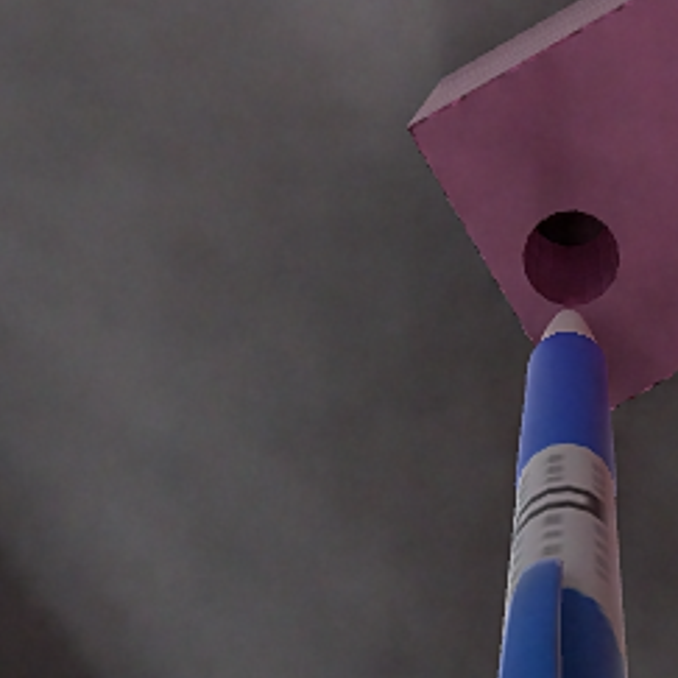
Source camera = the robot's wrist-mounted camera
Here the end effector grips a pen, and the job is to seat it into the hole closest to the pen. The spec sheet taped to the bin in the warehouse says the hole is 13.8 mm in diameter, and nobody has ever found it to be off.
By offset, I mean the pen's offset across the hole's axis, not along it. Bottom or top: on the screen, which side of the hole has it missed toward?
bottom

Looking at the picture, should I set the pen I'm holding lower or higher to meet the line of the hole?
higher

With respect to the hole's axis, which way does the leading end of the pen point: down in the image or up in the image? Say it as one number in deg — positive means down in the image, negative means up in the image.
0

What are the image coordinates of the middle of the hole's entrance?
(571, 258)

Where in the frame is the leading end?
(568, 324)

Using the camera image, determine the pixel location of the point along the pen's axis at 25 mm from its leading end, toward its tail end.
(567, 379)

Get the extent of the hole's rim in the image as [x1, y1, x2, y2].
[522, 210, 619, 306]

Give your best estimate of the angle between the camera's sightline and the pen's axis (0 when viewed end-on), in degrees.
16

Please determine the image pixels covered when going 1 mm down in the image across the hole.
6.9

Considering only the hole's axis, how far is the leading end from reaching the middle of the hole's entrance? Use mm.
Unclear from nearly end-on: roughly 0 to 6 mm. A side view would settle it.

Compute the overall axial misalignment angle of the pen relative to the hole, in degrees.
0
